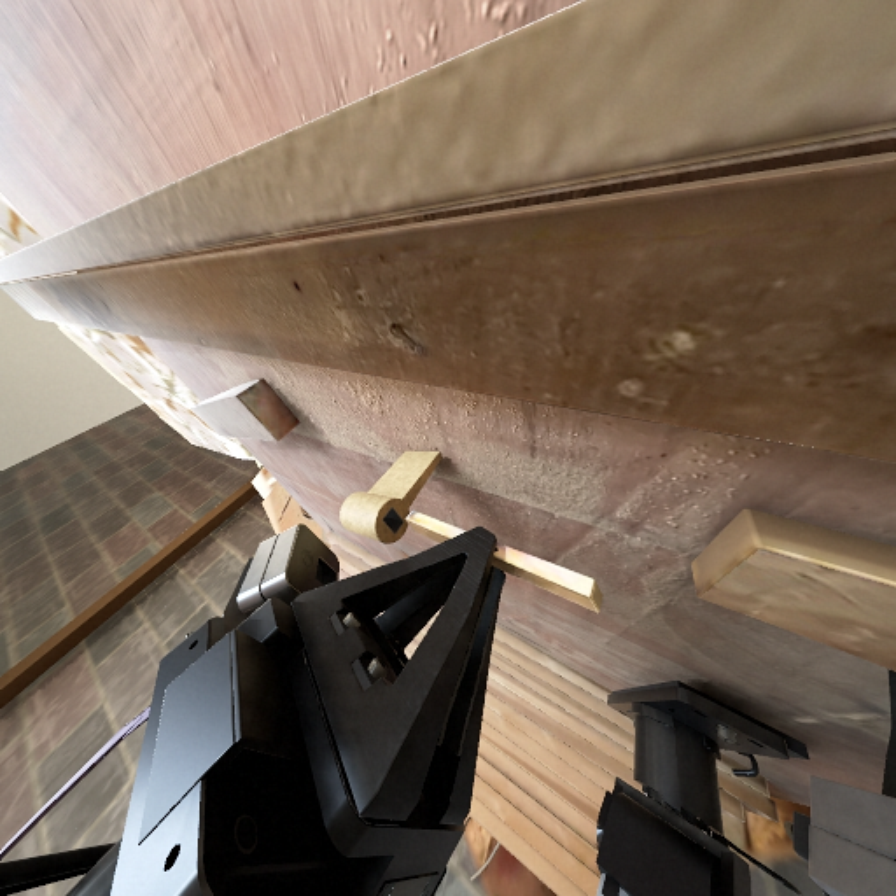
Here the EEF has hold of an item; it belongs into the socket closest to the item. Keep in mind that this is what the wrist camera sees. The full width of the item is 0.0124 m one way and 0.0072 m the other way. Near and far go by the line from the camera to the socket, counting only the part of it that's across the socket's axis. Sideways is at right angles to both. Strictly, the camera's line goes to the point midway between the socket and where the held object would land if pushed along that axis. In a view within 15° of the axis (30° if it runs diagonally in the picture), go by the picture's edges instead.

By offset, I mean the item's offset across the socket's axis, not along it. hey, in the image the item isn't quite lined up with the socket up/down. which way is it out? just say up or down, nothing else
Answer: up

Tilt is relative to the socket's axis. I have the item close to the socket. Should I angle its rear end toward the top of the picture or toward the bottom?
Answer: Top

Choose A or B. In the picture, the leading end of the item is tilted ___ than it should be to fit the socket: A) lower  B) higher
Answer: B
